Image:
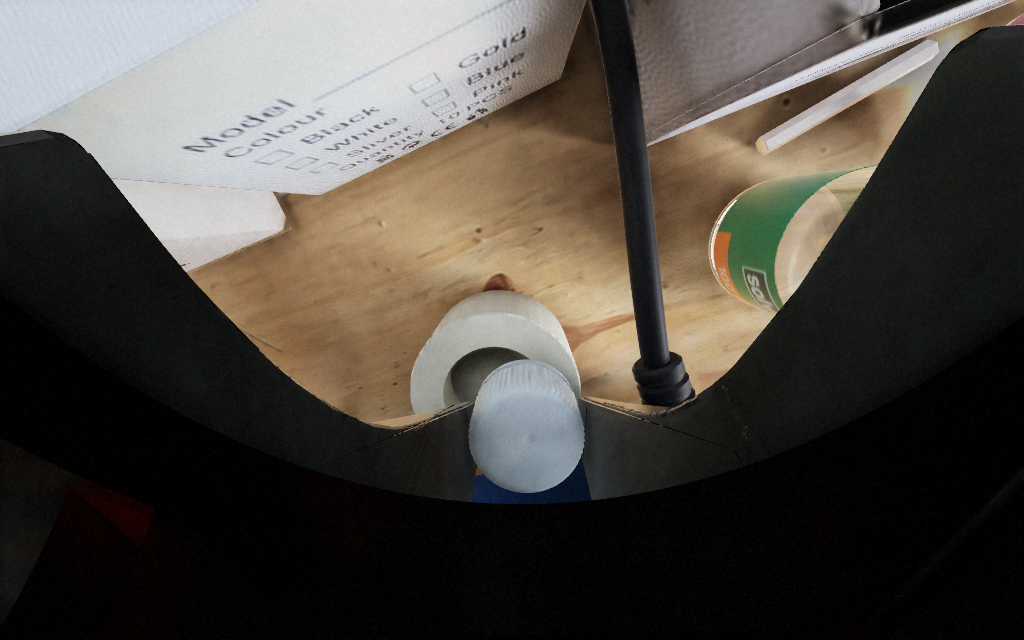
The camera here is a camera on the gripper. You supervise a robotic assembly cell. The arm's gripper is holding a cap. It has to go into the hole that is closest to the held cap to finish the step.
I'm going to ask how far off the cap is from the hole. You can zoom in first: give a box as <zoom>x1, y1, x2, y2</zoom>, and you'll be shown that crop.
<zoom>350, 230, 670, 550</zoom>
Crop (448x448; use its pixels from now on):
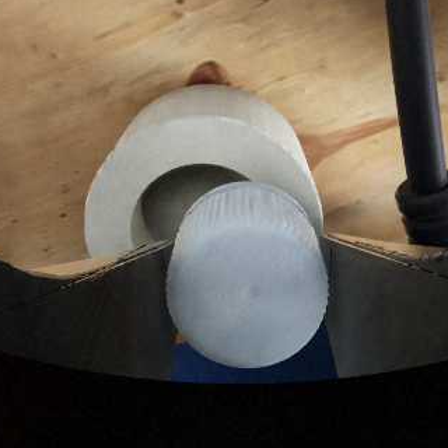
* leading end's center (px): (246, 247)
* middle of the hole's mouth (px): (203, 232)
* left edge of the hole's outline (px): (130, 228)
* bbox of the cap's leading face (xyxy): [176, 181, 315, 311]
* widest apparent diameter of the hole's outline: 145 px
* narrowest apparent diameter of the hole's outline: 132 px
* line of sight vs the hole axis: 27°
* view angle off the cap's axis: 23°
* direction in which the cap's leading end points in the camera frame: [0.03, -0.18, 0.98]
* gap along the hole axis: 2.4 mm
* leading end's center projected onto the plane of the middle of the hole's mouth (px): (245, 242)
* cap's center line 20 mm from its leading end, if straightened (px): (247, 297)
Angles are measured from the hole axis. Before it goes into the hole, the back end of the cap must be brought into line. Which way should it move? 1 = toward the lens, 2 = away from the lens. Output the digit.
2
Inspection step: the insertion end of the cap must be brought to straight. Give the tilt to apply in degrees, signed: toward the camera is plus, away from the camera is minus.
5°
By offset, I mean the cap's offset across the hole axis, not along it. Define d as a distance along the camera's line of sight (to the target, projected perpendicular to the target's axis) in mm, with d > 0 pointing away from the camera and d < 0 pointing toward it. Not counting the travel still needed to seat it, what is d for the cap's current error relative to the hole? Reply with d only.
2.3
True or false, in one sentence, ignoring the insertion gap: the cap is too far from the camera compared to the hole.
True, it is too far from the camera.
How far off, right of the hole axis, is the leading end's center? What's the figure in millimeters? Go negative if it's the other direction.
10.0
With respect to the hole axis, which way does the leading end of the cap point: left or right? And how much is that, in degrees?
right, 1°
